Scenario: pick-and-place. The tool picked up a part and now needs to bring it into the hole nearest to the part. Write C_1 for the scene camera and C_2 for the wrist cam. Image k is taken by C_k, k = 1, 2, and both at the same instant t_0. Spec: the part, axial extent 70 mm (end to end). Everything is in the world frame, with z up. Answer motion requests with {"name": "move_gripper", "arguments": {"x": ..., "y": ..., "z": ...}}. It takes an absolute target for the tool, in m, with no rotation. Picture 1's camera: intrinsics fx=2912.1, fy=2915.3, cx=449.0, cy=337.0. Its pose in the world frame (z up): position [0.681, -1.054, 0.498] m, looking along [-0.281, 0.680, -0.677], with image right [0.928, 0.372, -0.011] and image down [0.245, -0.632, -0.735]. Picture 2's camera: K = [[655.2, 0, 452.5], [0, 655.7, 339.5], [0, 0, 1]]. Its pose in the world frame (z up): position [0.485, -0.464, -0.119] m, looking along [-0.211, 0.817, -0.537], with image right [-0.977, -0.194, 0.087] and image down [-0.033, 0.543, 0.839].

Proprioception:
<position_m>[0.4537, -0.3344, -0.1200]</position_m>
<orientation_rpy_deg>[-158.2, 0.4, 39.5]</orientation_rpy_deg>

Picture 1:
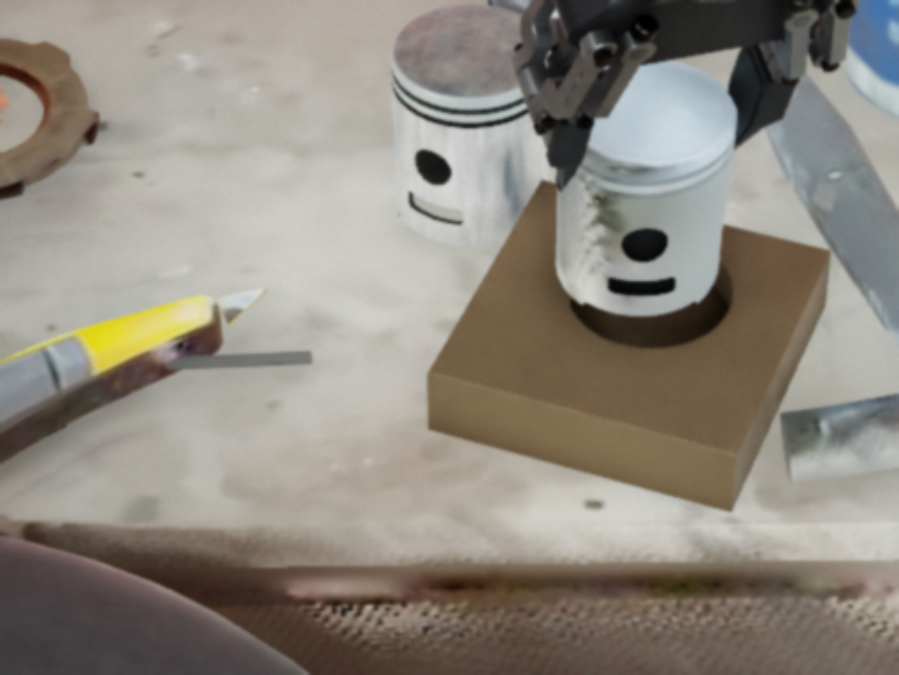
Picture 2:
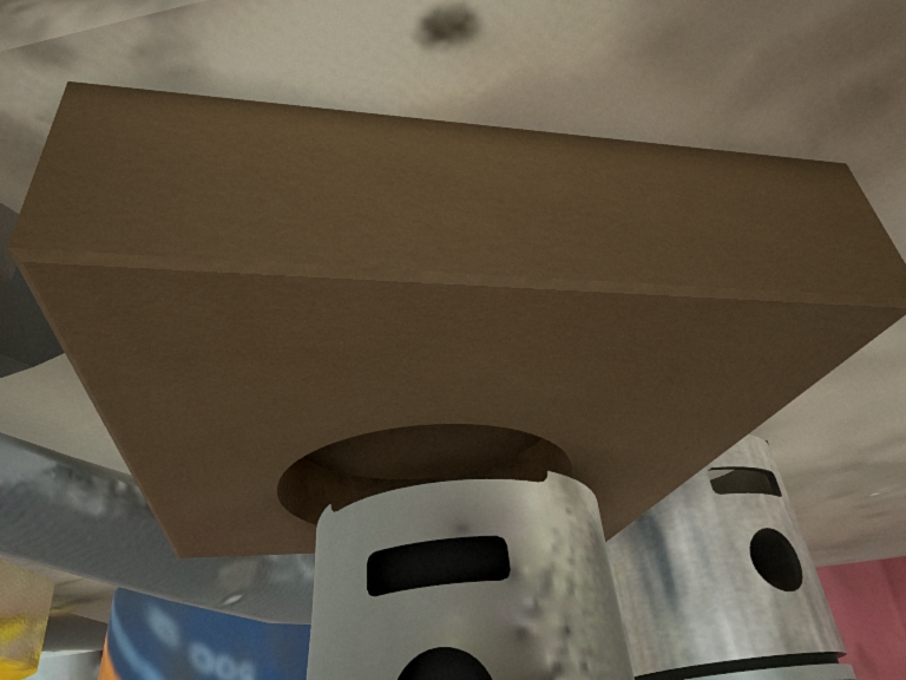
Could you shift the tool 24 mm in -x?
{"name": "move_gripper", "arguments": {"x": 0.4297, "y": -0.3344, "z": -0.1200}}
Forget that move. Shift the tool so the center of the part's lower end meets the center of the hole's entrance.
{"name": "move_gripper", "arguments": {"x": 0.4607, "y": -0.3404, "z": -0.1242}}
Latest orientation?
[-158.2, 0.4, 39.5]
